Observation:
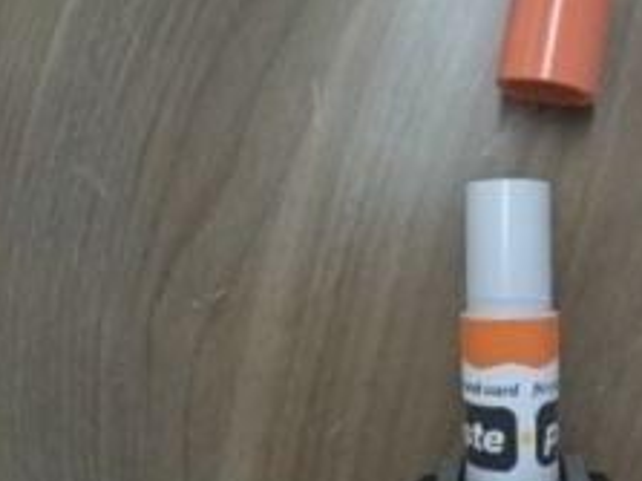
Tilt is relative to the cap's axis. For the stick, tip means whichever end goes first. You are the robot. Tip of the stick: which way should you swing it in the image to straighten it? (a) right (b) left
a

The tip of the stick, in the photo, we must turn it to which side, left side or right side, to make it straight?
right

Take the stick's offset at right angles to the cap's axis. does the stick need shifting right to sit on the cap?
yes

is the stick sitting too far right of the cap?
no

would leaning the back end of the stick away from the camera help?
yes

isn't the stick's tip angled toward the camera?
no
